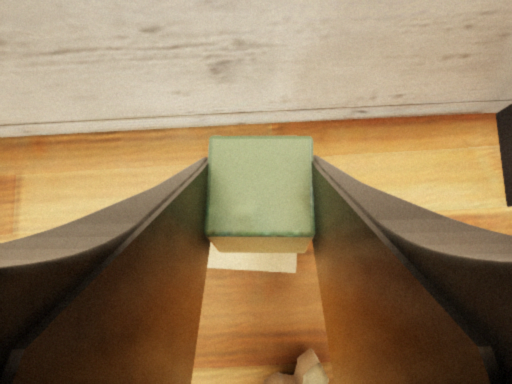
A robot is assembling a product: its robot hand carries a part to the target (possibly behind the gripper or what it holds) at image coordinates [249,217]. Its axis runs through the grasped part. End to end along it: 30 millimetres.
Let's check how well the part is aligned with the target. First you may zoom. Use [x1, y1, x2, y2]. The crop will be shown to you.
[130, 100, 370, 340]
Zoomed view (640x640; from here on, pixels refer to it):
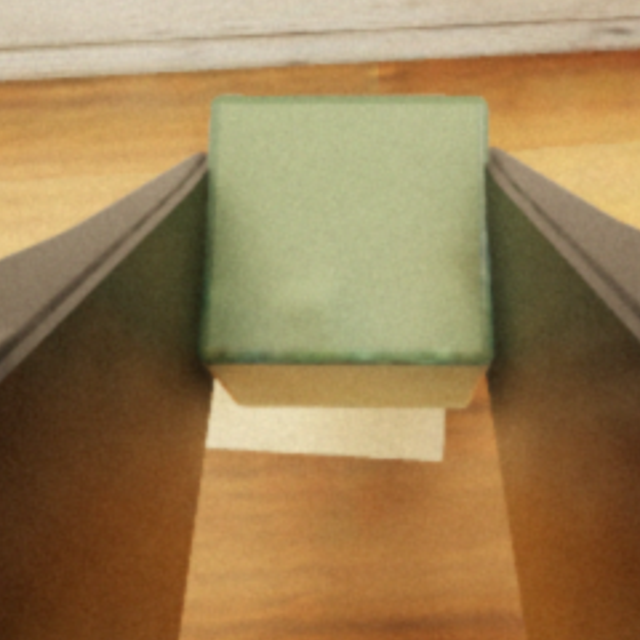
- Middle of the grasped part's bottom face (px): x=353, y=295
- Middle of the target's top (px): x=317, y=312
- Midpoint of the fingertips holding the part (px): x=336, y=178
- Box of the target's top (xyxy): [174, 172, 455, 460]
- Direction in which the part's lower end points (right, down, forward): [0.03, 0.29, 0.96]
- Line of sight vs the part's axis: 14 degrees
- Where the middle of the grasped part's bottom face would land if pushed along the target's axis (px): x=354, y=320
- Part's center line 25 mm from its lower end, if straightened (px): x=351, y=264
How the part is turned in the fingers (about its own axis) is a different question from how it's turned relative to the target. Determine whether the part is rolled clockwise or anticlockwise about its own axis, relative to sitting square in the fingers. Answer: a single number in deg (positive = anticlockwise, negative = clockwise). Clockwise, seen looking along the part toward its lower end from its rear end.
-1
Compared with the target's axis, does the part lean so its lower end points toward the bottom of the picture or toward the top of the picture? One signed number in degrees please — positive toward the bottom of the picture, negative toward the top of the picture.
7
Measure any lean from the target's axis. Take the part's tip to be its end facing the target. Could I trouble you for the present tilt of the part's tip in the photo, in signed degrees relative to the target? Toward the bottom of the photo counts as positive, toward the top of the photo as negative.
+7°
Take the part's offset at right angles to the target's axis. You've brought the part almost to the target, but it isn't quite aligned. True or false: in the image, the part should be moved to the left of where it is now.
True
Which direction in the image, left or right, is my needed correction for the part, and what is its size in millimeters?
Left, 6 mm
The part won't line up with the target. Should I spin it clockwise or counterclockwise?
Spin it 2° clockwise.
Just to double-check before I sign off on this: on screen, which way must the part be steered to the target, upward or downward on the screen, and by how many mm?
Upward, 1 mm
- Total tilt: 7 degrees
